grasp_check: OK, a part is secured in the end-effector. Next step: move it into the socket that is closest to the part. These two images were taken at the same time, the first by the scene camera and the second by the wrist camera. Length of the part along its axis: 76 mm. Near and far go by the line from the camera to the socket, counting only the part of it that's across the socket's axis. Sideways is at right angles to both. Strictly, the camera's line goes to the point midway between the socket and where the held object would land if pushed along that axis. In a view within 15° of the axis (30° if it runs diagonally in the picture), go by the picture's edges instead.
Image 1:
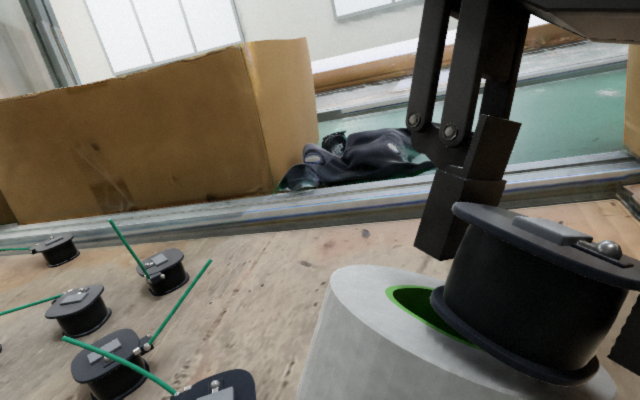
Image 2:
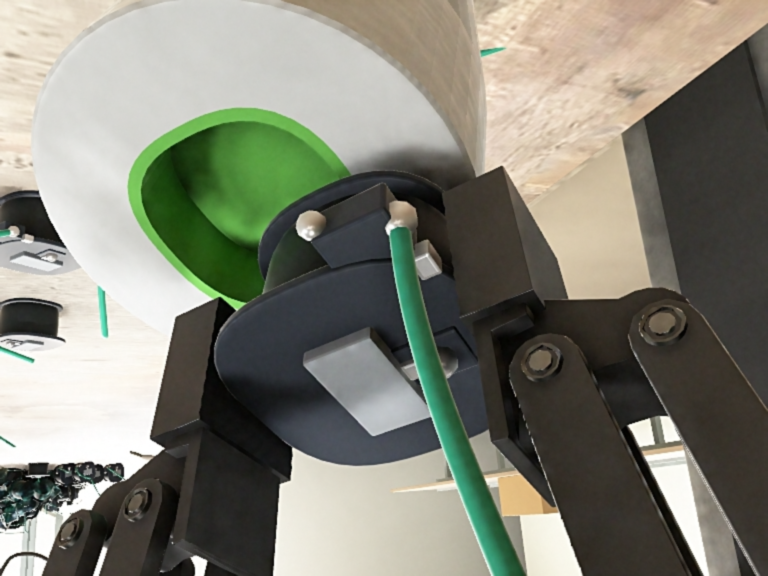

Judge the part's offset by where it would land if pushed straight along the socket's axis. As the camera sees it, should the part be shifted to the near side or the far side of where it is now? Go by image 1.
the far side

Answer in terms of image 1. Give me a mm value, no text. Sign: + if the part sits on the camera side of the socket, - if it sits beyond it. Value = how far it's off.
16.3

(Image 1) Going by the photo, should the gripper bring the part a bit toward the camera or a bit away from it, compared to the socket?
A bit away from the camera, 16.3 mm.

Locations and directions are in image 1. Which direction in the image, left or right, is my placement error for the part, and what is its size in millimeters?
Right, 10.6 mm

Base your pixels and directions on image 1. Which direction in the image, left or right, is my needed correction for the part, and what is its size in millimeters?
Left, 10.6 mm

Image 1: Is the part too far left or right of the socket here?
right

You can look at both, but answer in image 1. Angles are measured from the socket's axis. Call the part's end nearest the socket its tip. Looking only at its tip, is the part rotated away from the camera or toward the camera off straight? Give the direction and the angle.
Away from the camera, 6°

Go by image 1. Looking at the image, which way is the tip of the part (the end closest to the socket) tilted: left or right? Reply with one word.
left

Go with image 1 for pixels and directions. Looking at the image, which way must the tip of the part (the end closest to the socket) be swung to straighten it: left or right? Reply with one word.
right

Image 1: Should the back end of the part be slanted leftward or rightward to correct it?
It should be slanted leftward.
